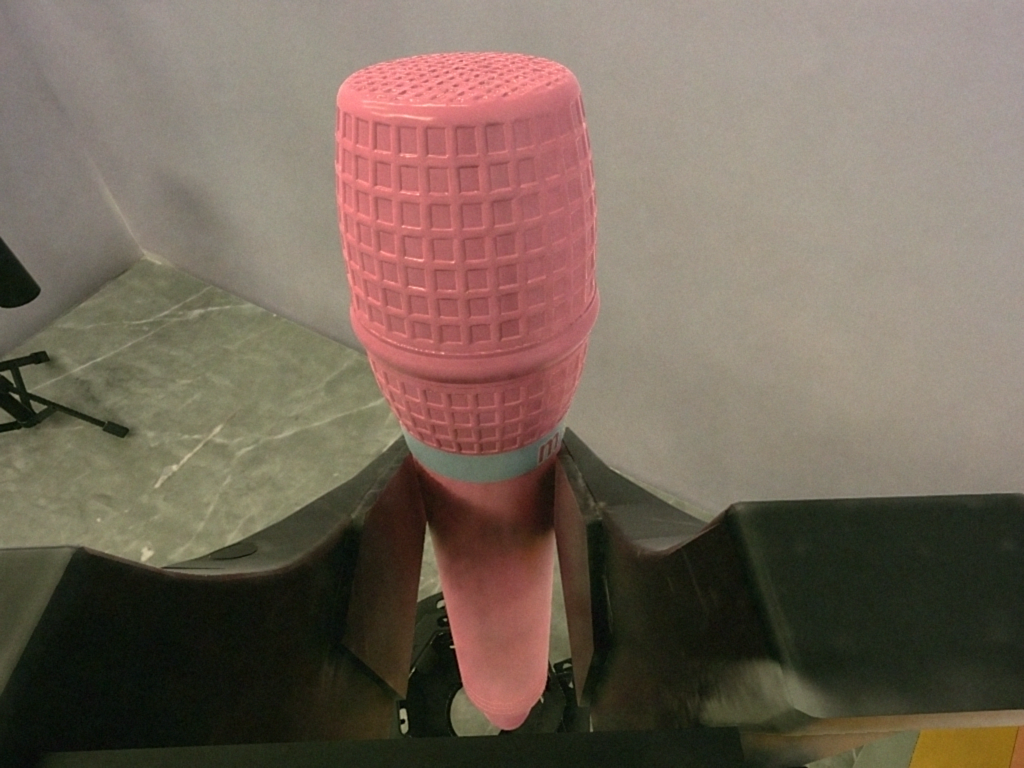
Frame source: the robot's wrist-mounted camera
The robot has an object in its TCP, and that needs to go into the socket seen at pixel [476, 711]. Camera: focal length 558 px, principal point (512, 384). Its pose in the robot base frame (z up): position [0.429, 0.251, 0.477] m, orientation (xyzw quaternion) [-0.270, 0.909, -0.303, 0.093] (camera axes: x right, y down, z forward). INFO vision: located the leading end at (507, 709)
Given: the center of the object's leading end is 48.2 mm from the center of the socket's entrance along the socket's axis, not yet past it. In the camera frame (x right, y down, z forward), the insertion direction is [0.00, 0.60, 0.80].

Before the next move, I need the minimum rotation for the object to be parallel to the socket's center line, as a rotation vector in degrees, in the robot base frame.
[-10, -8, 0]
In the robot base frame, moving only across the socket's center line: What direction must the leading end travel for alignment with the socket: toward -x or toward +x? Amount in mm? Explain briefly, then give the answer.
Move to the right ≈ -15.6 mm, along [-0.84, -0.55, 0.00]
Move toward the bottom of the picture ≈ -4.7 mm, along [-0.55, 0.84, 0.00]
x: -15.6 × -0.84 + -4.7 × -0.55 = 15.7 mm
So: +x, 15.7 mm
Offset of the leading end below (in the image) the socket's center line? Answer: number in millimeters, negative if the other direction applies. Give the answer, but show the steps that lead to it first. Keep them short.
Leading end at (507, 709), socket at (476, 711)
Gap along the axis ≈ 48.2 mm
Pushed straight in, it lands at (508, 722)
Its miss has a component of 11.2 px toward the bottom of the picture
Scale that way ≈ 2.37 px/mm
Offset = 11.2 / 2.37 = 4.7 mm
So: 4.7
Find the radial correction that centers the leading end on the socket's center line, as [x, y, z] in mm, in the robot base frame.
[15.6, 4.6, 0.0]
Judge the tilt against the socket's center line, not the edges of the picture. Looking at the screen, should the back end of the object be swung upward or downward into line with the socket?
downward
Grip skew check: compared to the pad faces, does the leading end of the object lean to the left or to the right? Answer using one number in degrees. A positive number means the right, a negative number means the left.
0
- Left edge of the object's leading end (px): (487, 709)
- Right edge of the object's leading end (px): (527, 708)
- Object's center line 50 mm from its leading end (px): (503, 654)
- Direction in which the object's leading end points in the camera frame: [0.02, 0.76, 0.64]
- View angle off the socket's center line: 7°
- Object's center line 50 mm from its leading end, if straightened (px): (505, 689)
